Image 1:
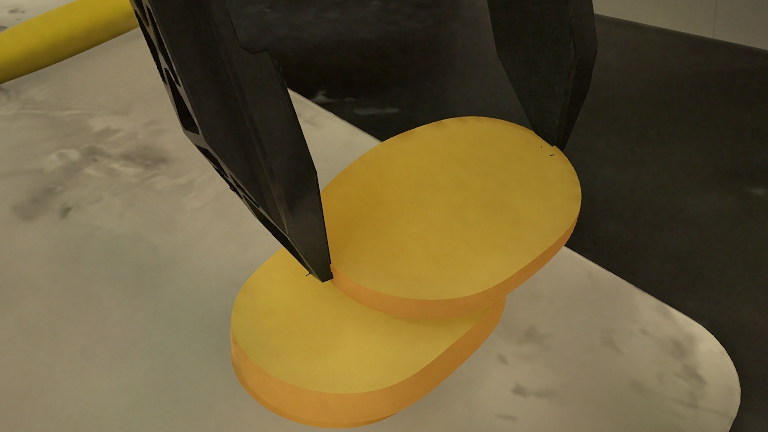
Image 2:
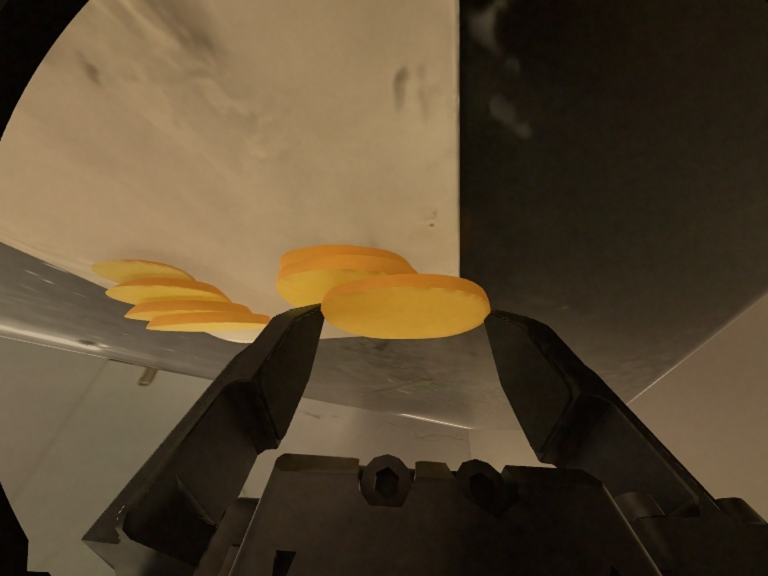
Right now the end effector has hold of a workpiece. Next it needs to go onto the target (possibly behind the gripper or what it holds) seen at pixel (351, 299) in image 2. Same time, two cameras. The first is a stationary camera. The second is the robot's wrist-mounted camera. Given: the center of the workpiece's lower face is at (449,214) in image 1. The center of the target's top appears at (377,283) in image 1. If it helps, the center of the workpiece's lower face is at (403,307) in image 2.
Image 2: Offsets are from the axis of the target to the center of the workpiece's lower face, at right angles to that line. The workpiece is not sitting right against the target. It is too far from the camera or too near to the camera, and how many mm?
Too near to the camera, by 5.6 mm.
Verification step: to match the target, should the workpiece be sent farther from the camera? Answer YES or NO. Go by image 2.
YES
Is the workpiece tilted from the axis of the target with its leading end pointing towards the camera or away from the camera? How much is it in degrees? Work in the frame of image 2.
1 degree towards
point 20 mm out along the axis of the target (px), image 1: (378,228)
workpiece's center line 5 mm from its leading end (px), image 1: (452,200)
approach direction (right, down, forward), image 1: [-0.02, 0.67, 0.74]
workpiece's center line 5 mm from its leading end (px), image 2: (403,317)
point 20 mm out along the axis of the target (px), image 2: (346,338)
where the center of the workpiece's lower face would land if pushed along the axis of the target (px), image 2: (403,297)
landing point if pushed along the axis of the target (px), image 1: (447,228)
